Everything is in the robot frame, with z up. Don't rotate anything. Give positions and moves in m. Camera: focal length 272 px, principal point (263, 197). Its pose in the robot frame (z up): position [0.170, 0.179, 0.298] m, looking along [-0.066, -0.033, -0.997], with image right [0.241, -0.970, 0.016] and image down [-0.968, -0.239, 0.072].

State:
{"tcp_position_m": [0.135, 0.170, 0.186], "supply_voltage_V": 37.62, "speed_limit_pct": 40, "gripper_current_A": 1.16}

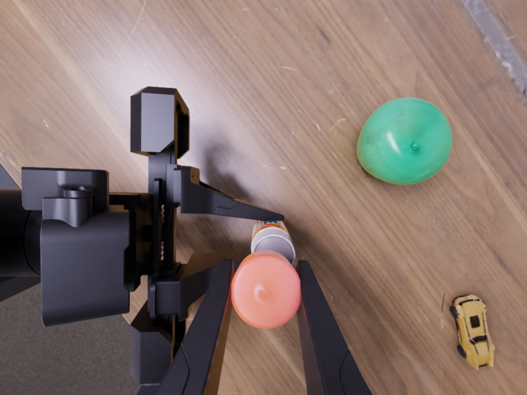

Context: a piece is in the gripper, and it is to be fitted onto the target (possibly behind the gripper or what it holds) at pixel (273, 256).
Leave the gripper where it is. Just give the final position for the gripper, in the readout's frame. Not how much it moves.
[0.135, 0.170, 0.186]
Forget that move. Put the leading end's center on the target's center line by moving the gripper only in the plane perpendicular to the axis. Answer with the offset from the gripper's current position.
[0.004, -0.004, 0.000]
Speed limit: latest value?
40%
